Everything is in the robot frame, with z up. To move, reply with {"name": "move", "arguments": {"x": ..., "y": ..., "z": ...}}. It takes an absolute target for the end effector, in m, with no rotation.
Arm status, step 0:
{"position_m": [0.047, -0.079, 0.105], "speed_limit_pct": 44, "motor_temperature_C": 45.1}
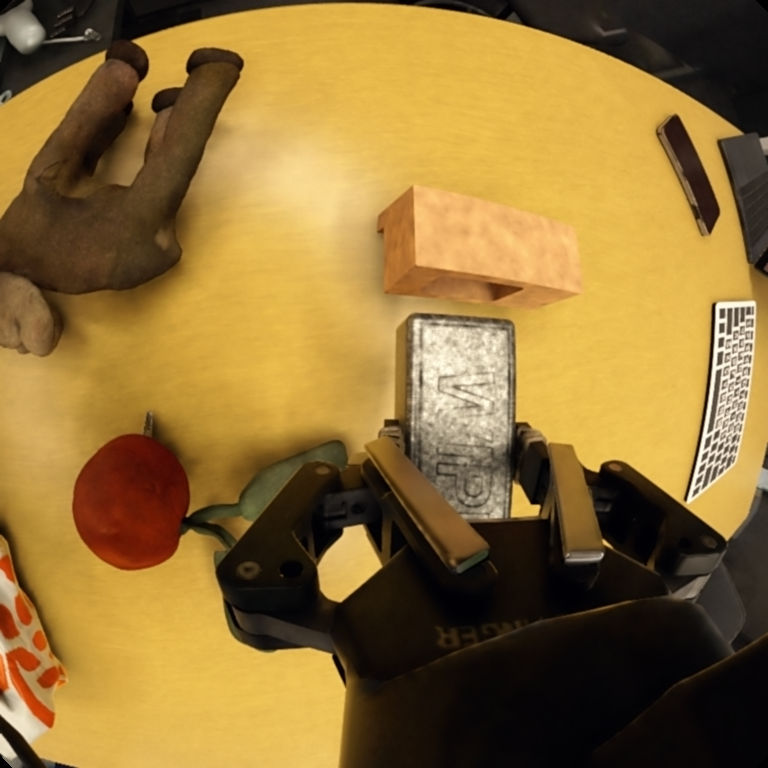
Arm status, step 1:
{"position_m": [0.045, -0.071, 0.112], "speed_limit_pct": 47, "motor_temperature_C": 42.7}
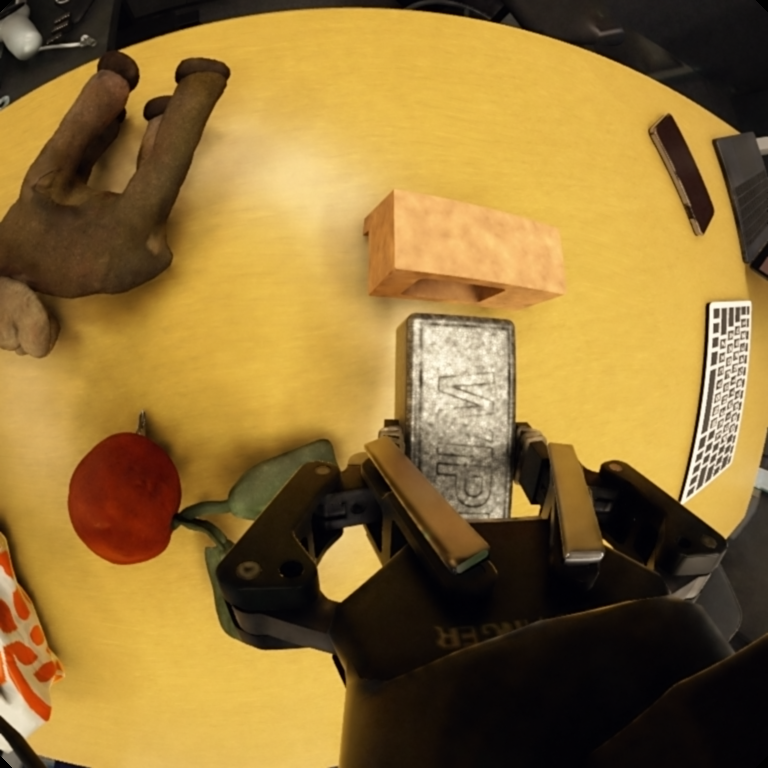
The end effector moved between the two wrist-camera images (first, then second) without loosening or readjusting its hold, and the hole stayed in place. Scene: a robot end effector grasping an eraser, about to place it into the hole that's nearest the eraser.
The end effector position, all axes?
[0.045, -0.071, 0.112]

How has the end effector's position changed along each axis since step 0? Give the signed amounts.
[-0.002, 0.008, 0.007]

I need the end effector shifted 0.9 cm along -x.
{"name": "move", "arguments": {"x": 0.036, "y": -0.071, "z": 0.112}}
